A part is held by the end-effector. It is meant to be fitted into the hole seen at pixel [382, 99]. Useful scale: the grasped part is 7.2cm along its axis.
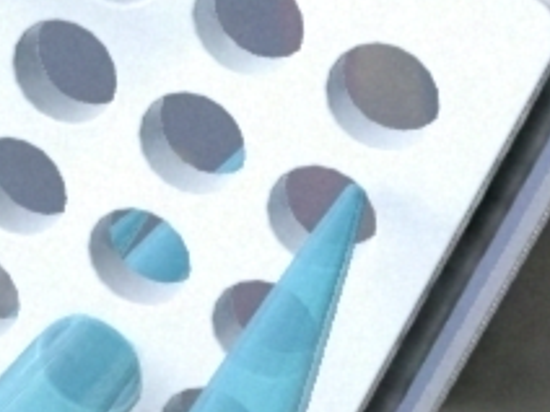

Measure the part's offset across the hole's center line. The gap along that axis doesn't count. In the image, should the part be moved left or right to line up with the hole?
Right
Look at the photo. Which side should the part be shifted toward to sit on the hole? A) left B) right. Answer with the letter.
B
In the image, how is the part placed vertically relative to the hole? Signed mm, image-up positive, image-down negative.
-6 mm
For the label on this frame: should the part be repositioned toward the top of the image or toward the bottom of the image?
Top
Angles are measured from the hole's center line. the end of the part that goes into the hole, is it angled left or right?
left
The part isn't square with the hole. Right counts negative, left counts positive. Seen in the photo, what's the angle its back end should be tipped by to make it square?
5°
